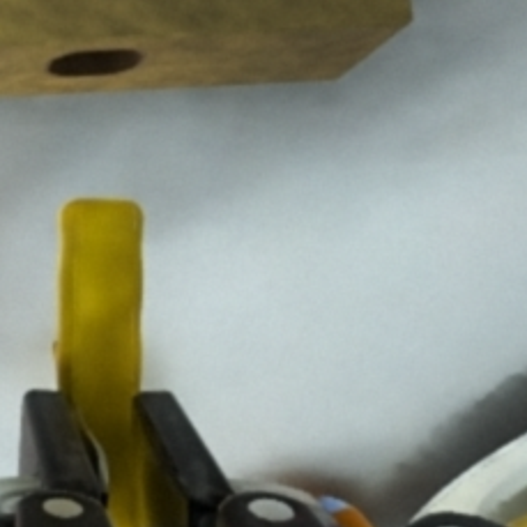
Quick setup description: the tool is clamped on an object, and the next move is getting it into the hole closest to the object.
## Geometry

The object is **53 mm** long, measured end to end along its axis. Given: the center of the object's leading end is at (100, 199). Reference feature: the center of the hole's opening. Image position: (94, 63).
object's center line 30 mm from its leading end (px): (97, 388)
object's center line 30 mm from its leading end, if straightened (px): (114, 389)
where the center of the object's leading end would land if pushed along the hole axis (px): (91, 80)
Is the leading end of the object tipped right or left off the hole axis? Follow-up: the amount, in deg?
right, 5 degrees
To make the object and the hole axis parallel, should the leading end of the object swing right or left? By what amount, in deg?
left, 5 degrees
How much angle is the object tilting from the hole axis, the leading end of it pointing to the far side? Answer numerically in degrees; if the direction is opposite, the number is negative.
-6
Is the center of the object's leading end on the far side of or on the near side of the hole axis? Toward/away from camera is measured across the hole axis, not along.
far side
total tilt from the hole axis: 8 degrees
